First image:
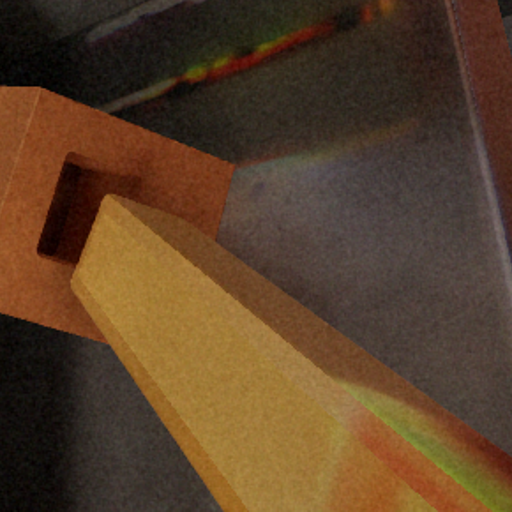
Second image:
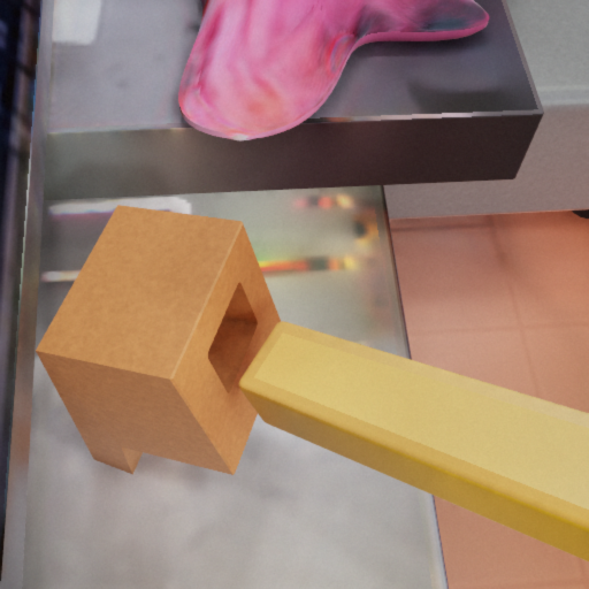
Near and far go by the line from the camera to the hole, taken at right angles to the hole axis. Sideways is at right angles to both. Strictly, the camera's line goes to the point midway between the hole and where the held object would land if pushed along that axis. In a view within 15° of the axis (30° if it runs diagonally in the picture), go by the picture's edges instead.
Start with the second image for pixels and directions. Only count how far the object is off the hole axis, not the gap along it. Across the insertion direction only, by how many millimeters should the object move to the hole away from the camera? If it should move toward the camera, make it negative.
-2.3 mm
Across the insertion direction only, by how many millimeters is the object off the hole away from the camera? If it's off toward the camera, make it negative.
+2.3 mm
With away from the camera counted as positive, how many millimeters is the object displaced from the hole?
2.3 mm
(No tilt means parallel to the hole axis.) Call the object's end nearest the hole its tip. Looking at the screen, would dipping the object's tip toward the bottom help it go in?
Yes
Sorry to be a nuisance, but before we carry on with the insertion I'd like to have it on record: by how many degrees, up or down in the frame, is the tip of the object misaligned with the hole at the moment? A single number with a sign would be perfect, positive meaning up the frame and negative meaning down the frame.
+7°
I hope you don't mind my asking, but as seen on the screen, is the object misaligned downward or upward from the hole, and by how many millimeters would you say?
Downward, 7.8 mm
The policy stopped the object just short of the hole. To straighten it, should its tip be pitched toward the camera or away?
Its tip should be pitched toward the camera.
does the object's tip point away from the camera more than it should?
yes
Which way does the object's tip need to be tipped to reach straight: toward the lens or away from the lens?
Toward the lens, by 12°.
